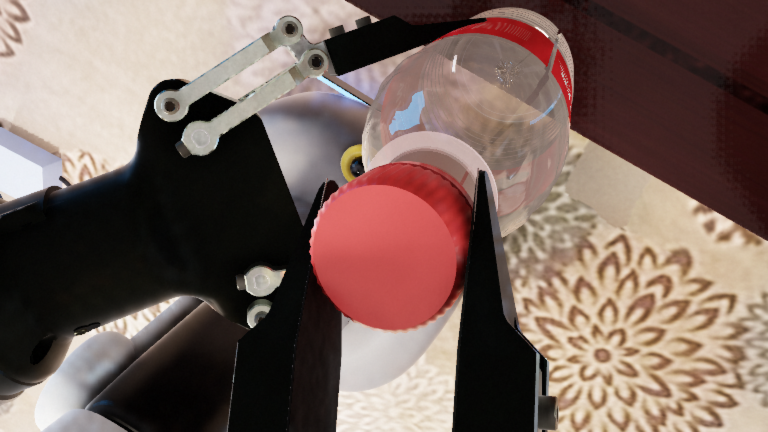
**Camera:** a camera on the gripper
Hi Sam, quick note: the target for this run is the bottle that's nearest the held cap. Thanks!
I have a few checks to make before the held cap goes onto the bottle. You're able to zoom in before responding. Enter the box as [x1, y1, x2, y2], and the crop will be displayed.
[270, 30, 590, 350]
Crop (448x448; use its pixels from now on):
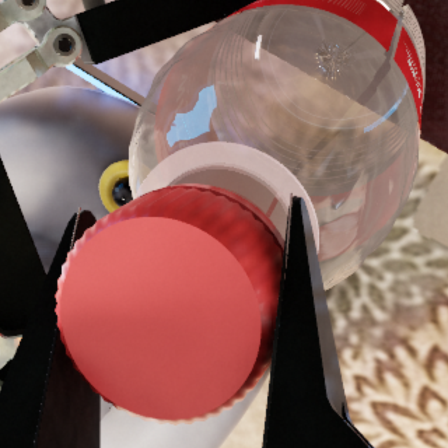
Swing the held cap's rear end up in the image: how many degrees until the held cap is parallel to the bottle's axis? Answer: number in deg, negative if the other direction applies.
-8.0
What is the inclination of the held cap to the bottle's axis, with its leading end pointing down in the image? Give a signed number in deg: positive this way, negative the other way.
8.0
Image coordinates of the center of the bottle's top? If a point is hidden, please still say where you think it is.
[220, 238]
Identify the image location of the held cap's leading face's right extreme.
[297, 299]
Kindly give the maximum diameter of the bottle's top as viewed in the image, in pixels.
194
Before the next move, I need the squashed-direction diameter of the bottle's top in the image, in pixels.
176
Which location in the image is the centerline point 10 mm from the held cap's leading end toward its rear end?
[174, 304]
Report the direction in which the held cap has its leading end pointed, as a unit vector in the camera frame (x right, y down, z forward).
[0.31, -0.23, 0.92]
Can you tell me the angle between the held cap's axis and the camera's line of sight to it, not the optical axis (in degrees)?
21.8
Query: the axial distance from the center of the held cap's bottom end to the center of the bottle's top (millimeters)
20.9
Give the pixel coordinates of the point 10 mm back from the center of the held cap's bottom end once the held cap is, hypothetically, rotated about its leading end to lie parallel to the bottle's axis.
[176, 314]
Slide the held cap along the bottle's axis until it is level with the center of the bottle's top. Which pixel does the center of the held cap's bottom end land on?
[225, 238]
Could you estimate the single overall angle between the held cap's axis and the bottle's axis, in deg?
8.2
